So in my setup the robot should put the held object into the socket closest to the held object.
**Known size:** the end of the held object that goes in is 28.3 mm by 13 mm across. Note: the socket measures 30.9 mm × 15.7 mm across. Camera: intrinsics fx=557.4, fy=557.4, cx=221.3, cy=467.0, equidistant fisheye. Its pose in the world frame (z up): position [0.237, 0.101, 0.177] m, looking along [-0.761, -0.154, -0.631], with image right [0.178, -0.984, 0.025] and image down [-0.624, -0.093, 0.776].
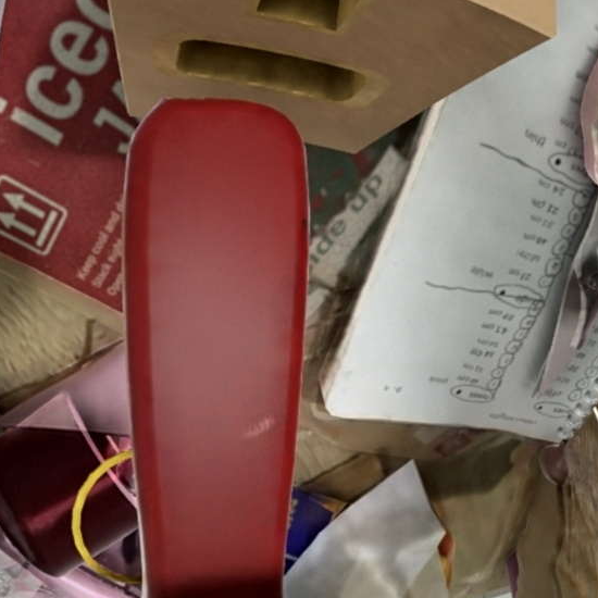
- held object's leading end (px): (215, 104)
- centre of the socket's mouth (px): (269, 70)
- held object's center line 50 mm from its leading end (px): (213, 412)
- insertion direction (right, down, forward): [0.14, -0.95, -0.29]
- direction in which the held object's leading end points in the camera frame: [0.01, -0.96, -0.28]
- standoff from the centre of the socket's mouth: 8.7 mm
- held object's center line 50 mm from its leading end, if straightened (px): (173, 408)
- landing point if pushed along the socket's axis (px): (223, 58)
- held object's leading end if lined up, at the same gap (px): (262, 116)
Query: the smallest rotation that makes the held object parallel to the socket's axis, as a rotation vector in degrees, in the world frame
[-4, -1, -6]
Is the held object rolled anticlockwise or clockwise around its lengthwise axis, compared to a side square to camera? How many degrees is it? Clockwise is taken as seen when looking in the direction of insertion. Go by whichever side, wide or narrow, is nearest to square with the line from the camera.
clockwise, 12 deg
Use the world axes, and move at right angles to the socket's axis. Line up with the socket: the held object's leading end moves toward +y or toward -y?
-y
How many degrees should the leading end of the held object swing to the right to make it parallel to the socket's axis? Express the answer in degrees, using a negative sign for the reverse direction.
7
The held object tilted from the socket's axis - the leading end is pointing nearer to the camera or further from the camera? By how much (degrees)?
further, 1 deg
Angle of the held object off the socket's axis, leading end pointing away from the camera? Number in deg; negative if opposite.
1
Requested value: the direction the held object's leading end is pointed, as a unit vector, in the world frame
[0.82, 0.12, -0.56]
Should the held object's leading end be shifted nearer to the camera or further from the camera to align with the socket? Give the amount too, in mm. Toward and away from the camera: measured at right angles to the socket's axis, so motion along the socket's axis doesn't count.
further, 2.6 mm
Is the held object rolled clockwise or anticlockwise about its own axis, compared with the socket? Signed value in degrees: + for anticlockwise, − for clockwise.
-7
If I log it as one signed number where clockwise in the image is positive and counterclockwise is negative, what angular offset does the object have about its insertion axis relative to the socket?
7°
